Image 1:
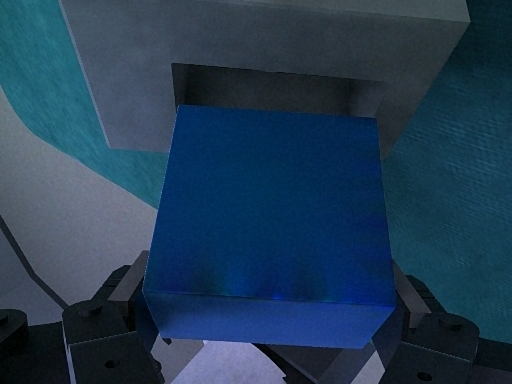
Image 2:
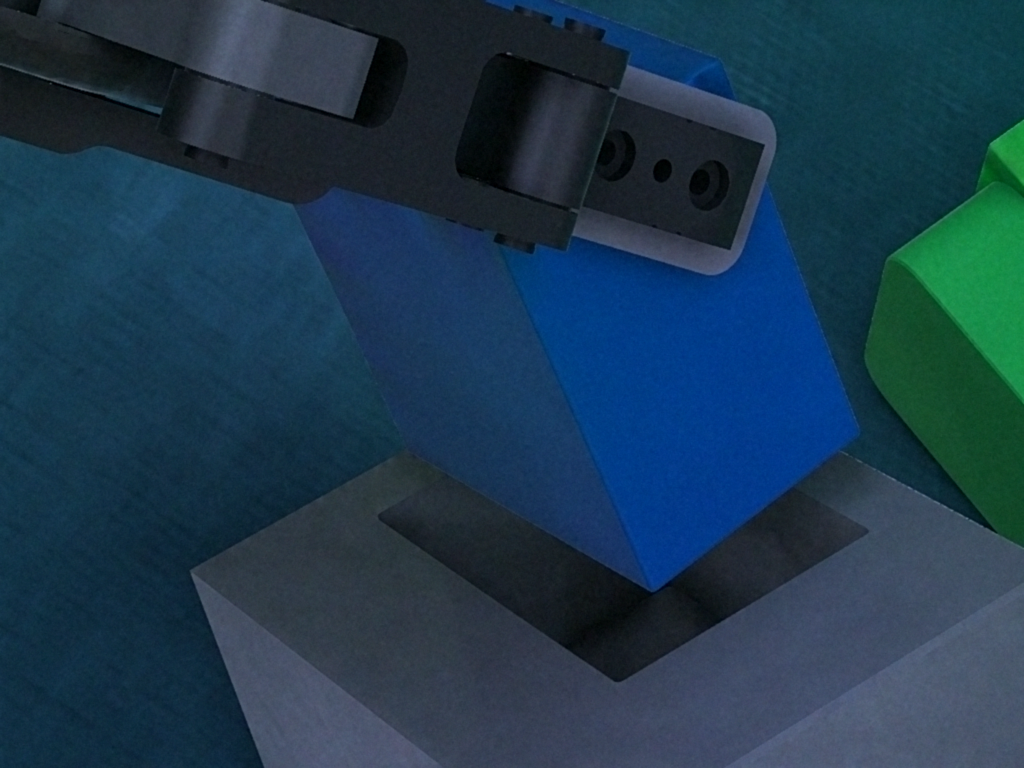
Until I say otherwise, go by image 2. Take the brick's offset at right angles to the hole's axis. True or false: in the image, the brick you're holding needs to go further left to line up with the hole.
True

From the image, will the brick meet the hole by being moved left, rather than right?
Yes

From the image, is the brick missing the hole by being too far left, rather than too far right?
No

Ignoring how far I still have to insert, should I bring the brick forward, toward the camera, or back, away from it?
I should bring it forward.

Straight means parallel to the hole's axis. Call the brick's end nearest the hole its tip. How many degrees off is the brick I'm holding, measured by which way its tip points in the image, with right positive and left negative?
5°

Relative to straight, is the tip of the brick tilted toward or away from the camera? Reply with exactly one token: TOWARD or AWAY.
AWAY

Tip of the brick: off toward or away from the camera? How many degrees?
Away, 3°

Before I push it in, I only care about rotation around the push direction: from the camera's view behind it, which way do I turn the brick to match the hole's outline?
Clockwise

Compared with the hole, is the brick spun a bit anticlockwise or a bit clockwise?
anticlockwise
